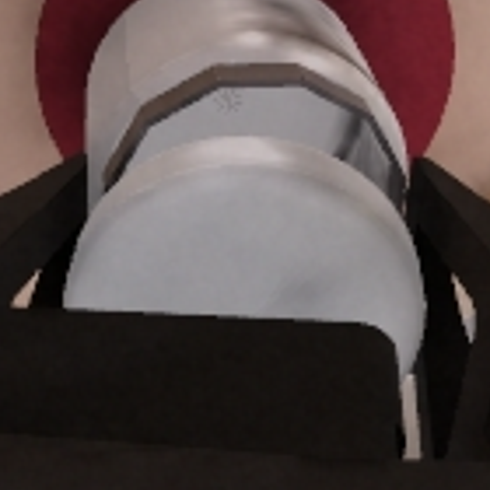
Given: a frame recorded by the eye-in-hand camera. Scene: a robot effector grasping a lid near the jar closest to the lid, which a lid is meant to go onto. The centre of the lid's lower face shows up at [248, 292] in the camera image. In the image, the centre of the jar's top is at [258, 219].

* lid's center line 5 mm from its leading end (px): [247, 308]
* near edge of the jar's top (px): [227, 80]
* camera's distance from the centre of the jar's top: 19.1 cm
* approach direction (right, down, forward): [-0.22, -0.53, 0.82]
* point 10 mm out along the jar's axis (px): [266, 249]
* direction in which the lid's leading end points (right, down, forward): [-0.07, -0.52, 0.85]
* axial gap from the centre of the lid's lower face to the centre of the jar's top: 7.5 mm
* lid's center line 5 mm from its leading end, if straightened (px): [252, 309]
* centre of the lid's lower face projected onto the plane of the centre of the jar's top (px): [243, 269]
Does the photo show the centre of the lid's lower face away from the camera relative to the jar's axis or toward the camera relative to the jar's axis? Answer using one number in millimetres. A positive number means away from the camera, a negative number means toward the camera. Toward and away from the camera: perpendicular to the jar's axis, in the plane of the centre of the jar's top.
+9.7
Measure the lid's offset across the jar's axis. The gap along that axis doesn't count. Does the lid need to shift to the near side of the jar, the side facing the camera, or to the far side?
near
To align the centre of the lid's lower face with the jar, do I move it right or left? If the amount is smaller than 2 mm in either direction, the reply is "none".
right
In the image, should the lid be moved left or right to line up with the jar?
Right
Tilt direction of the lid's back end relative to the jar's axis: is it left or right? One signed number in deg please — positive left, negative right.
+8
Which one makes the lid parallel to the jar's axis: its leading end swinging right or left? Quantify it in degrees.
left, 8 degrees
